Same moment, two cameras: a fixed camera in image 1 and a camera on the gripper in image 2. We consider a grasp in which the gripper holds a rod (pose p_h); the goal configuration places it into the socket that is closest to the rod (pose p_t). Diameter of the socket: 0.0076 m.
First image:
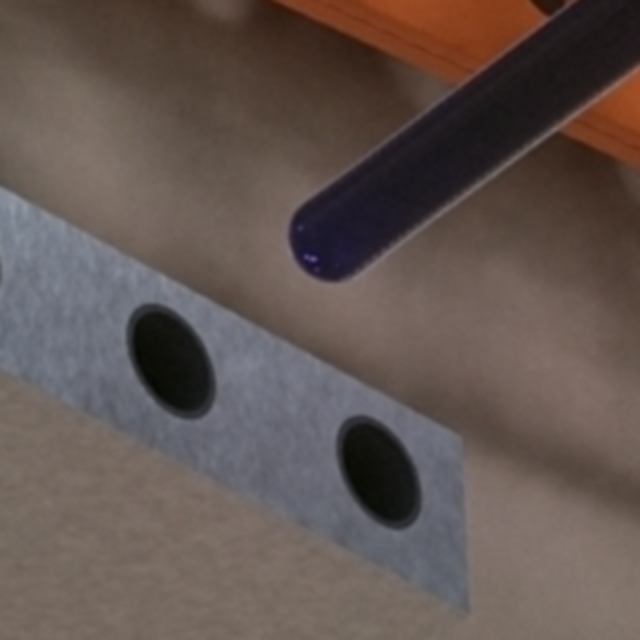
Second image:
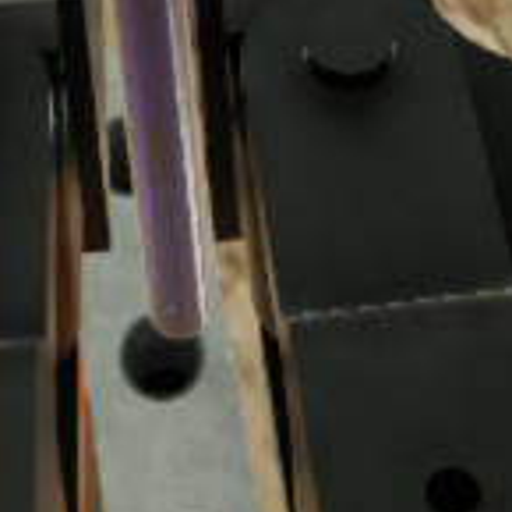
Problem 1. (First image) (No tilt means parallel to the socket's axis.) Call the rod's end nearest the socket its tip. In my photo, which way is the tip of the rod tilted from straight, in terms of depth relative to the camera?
Away from the camera
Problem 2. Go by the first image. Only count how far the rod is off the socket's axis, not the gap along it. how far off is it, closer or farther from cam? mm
farther, 1 mm
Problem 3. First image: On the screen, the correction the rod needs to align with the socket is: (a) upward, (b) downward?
(b) downward
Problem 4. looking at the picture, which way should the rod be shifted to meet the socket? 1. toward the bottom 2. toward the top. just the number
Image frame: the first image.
1
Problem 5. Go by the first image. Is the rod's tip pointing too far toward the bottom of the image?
Yes
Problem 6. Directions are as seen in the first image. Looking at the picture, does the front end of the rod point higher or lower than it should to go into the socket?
lower
